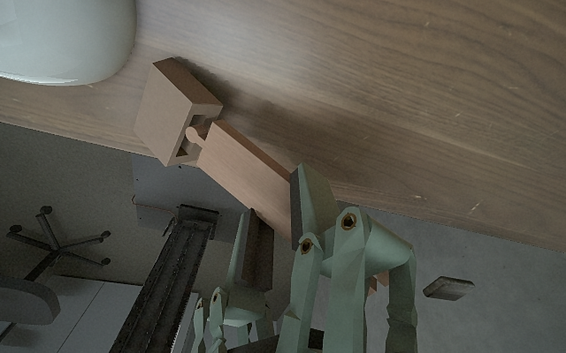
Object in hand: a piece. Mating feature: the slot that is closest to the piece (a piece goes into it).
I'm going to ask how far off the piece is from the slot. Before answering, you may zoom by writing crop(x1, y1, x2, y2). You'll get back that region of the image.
crop(90, 50, 320, 280)
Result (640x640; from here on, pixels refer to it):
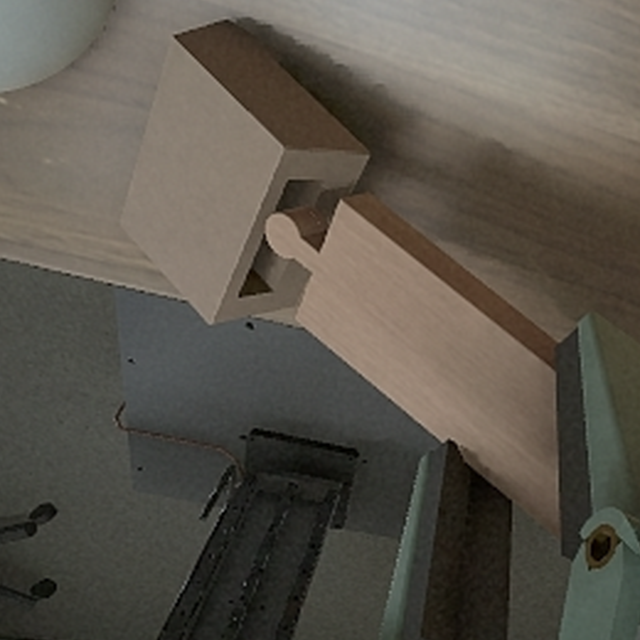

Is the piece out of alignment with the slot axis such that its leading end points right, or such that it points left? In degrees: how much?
6° left

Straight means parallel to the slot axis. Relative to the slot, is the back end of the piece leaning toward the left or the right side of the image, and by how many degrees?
Toward the right side, 6 degrees
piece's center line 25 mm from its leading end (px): (353, 277)
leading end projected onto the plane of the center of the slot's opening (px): (275, 211)

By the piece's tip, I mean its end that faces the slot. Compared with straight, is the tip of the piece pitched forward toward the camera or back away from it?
The tip is pitched forward toward the camera.

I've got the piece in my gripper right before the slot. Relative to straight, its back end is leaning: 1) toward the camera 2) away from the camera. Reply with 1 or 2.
2
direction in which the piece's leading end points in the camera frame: [-0.78, -0.62, 0.10]
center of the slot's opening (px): (280, 240)
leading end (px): (281, 218)

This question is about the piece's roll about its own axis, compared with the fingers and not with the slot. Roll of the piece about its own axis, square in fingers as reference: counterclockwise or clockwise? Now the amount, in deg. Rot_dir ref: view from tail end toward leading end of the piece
2° counterclockwise
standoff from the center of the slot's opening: 2.7 mm

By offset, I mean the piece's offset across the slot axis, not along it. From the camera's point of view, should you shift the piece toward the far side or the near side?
The far side

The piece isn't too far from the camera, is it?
No, it isn't.
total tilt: 7°
